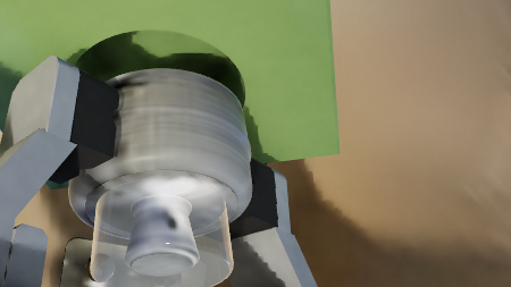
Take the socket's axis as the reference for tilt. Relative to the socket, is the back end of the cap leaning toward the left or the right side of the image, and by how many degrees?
Toward the right side, 5 degrees

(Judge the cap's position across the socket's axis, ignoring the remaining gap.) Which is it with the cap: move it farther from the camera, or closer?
Move it closer to the camera, 3.4 mm.

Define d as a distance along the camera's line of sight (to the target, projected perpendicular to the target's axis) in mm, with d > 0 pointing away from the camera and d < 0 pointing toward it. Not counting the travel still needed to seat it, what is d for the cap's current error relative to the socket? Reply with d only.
3.4

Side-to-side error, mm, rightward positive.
1.0 mm

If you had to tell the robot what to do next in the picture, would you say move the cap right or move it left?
I'd say move it left.

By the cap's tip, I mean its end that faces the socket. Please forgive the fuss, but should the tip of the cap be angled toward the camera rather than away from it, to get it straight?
No

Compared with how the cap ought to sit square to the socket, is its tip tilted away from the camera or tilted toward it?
Toward it
